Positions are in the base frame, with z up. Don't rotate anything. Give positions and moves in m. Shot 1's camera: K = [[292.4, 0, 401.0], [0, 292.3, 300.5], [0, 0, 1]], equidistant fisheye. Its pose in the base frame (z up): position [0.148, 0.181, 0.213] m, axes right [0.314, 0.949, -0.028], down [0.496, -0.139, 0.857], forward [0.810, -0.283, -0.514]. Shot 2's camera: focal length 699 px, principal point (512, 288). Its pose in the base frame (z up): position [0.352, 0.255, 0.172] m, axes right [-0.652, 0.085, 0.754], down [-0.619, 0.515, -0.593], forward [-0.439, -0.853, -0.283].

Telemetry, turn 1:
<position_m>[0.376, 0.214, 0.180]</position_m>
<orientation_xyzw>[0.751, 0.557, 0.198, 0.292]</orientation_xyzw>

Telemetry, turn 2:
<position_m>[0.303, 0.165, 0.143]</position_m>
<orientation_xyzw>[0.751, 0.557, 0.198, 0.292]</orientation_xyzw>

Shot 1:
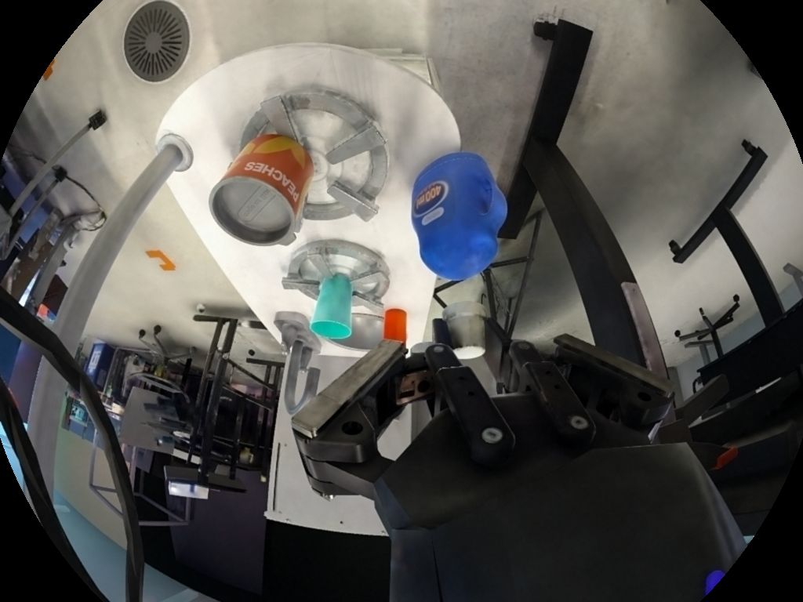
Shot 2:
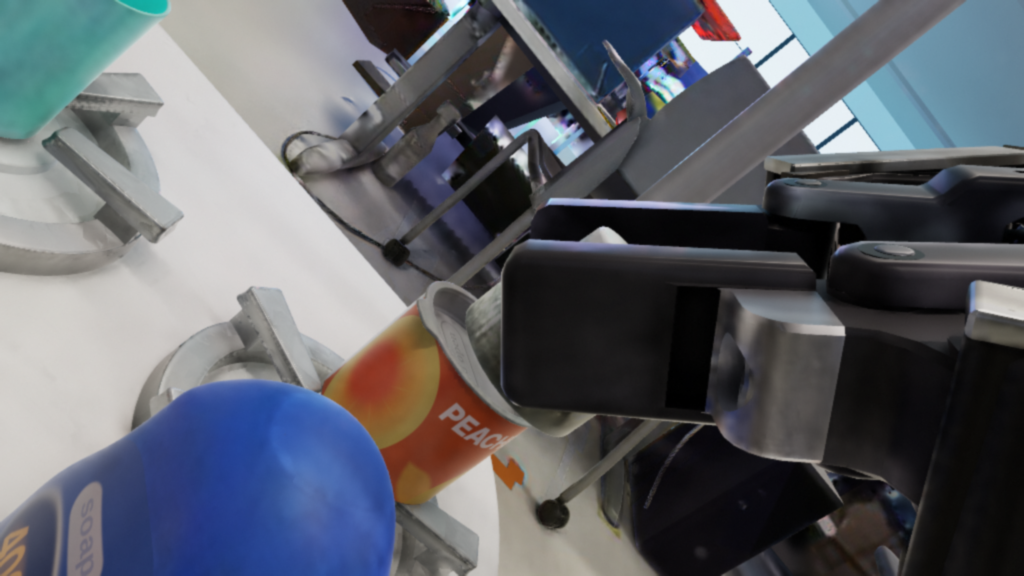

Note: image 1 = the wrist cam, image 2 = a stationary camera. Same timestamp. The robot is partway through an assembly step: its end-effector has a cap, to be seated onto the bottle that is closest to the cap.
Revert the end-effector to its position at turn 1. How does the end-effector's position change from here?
[0.073, 0.049, 0.037]
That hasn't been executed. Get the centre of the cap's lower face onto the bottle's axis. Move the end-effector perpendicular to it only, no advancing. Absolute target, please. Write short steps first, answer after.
Now at [0.303, 0.165, 0.143]
Move by [0.006, 0.002, 0.000]
x: 0.303 + 0.006 = 0.309
y: 0.165 + 0.002 = 0.167
z: 0.143 + 0.000 = 0.143
So: [0.309, 0.167, 0.143]
